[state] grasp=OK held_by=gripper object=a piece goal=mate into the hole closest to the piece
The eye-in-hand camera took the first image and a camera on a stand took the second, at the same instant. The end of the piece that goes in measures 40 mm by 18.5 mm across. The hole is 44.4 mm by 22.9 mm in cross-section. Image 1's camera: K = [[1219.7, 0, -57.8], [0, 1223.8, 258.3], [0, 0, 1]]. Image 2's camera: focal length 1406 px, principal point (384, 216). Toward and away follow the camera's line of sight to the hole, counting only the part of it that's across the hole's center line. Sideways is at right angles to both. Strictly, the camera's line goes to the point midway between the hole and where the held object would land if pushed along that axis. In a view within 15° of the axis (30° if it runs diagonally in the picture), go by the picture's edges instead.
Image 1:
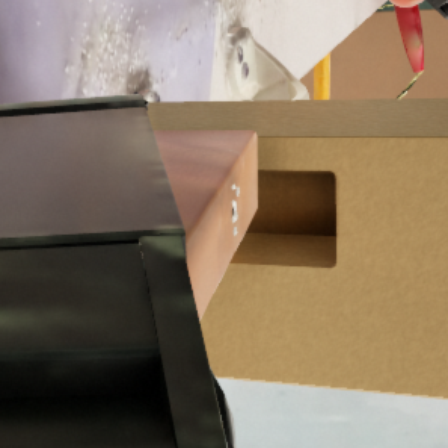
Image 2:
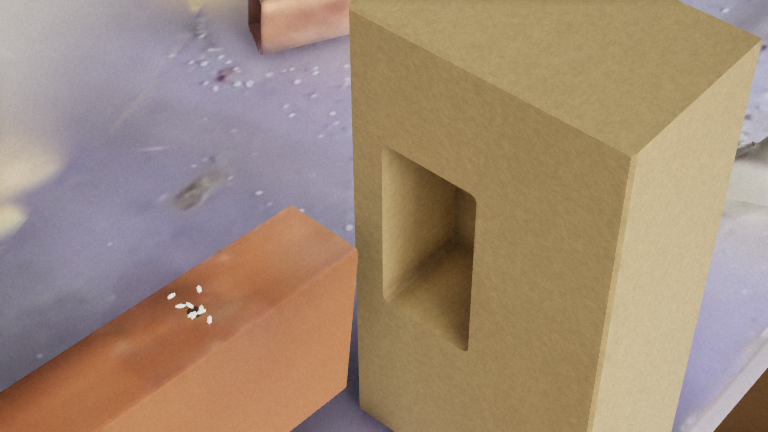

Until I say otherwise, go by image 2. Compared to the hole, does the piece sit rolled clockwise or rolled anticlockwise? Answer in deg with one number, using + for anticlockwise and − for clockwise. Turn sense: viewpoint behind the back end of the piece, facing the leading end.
-1
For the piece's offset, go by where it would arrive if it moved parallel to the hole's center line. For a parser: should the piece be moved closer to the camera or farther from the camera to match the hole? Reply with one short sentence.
It should be moved closer to the camera.
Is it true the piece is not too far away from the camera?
No
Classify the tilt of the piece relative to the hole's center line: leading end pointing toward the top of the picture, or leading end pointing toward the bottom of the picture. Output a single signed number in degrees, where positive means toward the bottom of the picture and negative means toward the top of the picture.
4
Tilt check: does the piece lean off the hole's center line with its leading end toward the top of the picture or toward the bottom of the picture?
down
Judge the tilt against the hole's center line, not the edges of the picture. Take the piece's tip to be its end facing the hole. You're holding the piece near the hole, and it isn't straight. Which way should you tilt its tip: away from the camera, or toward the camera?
toward
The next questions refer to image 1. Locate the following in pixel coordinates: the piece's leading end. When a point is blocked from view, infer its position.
(166, 171)
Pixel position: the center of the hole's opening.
(238, 217)
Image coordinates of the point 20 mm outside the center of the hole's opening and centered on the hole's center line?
(215, 243)
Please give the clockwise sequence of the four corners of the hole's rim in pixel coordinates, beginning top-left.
(144, 168), (335, 171), (337, 268), (150, 259)
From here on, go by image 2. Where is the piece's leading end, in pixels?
(318, 299)
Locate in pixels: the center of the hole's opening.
(426, 252)
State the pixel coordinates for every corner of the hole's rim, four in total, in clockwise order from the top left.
(381, 143), (476, 197), (467, 353), (382, 299)
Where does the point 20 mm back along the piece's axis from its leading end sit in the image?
(247, 350)
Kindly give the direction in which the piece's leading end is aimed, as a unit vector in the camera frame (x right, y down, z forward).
[0.66, -0.46, 0.60]
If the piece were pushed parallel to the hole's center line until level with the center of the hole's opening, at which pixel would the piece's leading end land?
(369, 256)
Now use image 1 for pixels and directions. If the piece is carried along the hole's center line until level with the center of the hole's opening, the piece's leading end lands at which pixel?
(186, 154)
